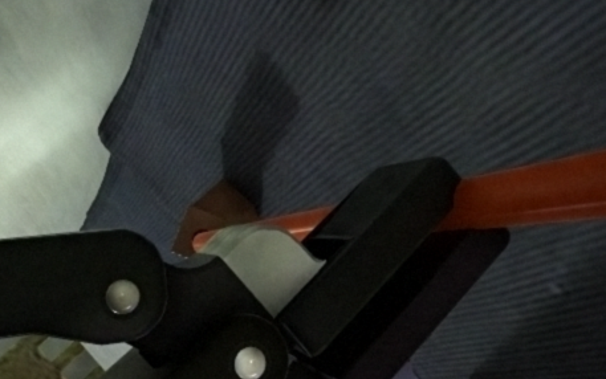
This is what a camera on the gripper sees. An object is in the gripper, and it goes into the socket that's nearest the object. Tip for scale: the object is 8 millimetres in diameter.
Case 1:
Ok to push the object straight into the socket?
No. Swing the object's tail end 18 deg left and 5 deg toward the bottom of the picture, pivoting on its leading end. Then slide it straight in.
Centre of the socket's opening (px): (202, 240)
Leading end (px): (202, 243)
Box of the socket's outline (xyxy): [191, 229, 213, 251]
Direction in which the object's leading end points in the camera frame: [-0.30, 0.16, 0.94]
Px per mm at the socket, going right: 2.4

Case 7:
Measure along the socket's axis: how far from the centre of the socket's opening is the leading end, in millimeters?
Can't tell exactly when looking along the axis: roughly 17 to 42 mm. A side view would settle it.
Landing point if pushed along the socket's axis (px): (202, 241)
